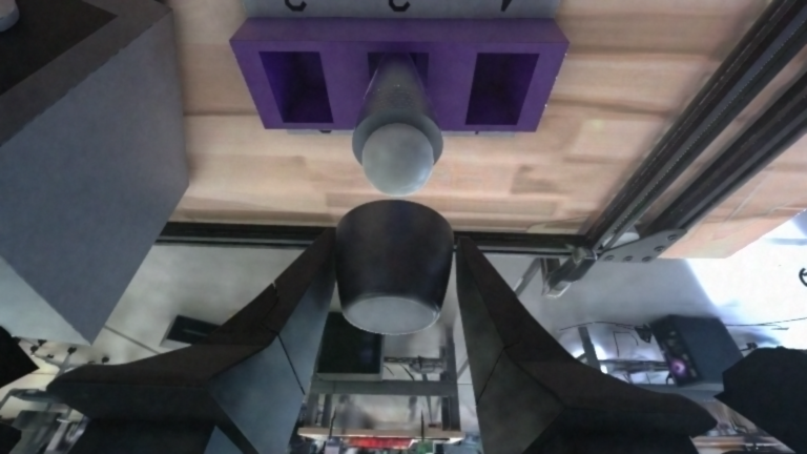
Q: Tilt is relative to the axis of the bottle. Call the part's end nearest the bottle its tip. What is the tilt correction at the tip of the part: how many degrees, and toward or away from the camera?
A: 3° toward the camera
